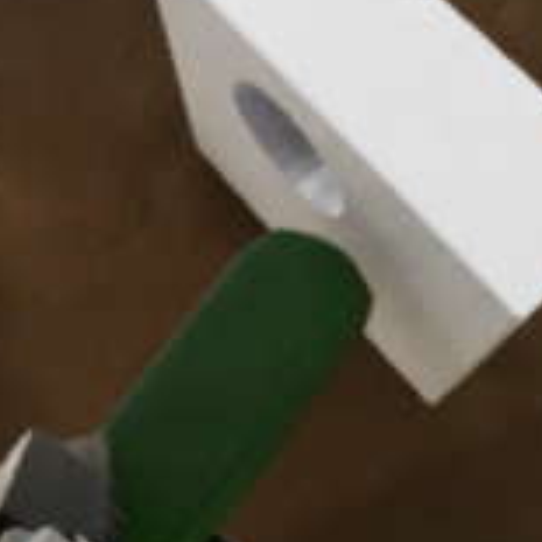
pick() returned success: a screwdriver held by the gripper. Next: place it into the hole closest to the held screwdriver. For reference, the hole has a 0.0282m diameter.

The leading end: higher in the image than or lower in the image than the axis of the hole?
Lower

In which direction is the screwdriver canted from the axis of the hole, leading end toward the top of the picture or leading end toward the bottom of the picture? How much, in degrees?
11° up

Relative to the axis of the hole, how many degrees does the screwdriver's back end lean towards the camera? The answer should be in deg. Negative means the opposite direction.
+11

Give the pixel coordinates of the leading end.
[331, 258]

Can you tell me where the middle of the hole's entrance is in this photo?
[285, 148]

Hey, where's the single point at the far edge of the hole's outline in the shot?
[273, 164]

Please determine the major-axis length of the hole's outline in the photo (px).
171

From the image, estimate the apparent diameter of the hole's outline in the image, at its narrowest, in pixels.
43

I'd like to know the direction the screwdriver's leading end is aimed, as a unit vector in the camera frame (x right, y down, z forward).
[0.60, -0.67, 0.44]

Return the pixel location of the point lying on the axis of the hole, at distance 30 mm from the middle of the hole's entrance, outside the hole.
[142, 260]

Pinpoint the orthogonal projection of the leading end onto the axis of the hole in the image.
[260, 168]

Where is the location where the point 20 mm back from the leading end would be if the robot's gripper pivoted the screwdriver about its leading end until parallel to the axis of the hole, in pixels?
[237, 335]

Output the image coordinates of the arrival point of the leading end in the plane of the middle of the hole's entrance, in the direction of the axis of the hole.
[355, 238]

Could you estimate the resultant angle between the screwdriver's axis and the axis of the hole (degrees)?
16
